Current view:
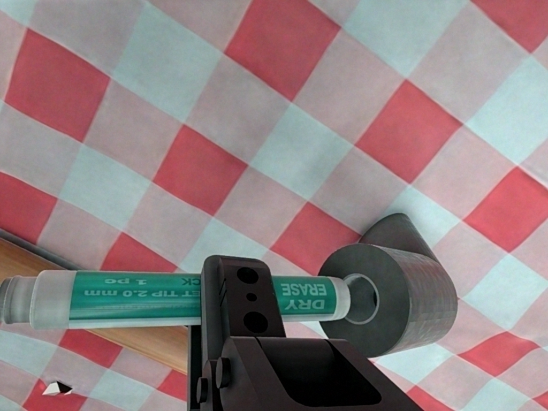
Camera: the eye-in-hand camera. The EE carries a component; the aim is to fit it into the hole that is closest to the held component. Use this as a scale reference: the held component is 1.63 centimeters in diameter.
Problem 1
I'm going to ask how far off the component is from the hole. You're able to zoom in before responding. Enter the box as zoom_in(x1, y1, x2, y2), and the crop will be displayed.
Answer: zoom_in(240, 250, 390, 400)
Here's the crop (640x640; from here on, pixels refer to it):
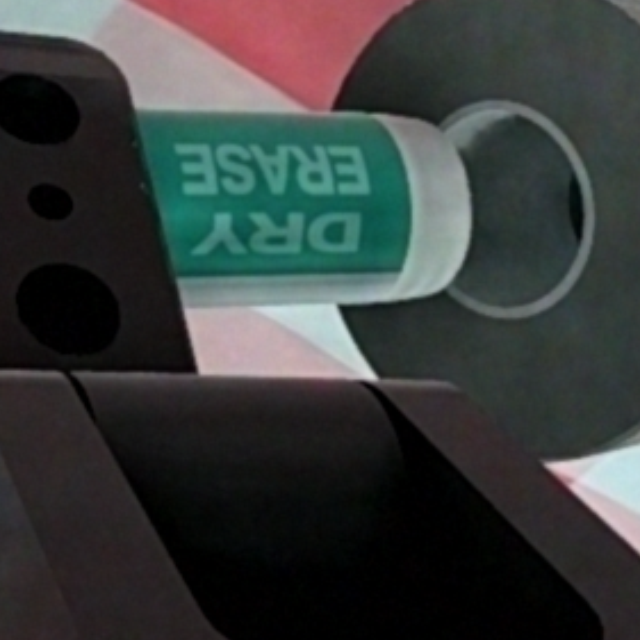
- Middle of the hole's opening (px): (497, 207)
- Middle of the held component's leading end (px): (427, 206)
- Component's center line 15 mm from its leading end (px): (282, 206)
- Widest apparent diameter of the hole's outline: 198 px
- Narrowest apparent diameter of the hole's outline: 164 px
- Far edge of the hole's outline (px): (418, 208)
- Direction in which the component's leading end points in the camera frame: [0.92, 0.10, 0.39]
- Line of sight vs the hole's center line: 32°
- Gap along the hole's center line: 4.4 mm
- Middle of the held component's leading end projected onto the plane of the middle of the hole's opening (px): (455, 205)

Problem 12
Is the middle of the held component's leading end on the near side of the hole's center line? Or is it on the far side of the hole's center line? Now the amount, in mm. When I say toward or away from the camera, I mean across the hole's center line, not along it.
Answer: 4.6 mm to the far side

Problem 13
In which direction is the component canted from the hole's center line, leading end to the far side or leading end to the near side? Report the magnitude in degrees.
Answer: 22° to the near side

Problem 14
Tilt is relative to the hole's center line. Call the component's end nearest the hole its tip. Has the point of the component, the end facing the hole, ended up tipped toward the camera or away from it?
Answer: Toward the camera
